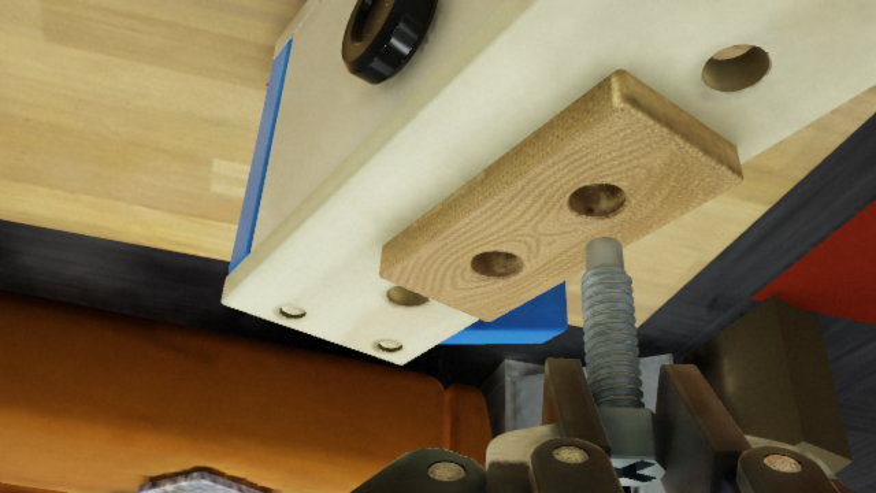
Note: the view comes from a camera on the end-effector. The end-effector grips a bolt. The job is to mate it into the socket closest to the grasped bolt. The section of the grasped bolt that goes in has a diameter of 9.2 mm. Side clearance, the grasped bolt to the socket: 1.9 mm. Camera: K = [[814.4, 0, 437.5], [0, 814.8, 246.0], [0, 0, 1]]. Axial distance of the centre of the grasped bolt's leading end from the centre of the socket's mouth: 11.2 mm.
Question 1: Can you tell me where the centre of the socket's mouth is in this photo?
(597, 201)
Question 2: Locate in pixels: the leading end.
(603, 246)
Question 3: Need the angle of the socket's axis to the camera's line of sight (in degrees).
53 degrees
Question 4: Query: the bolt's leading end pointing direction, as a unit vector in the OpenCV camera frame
[0.04, -0.83, 0.55]
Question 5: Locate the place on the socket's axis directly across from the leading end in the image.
(600, 241)
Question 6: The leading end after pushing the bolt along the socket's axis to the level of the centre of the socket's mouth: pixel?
(599, 206)
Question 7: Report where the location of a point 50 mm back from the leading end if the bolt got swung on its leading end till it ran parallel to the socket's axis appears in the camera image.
(622, 461)
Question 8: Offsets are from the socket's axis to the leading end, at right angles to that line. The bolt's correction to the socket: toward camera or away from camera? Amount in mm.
Toward camera, 1.8 mm.
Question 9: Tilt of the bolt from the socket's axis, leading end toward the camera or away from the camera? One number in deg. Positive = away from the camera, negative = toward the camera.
0
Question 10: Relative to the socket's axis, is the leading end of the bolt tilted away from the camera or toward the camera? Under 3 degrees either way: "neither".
neither
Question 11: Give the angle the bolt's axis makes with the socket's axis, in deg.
0 degrees
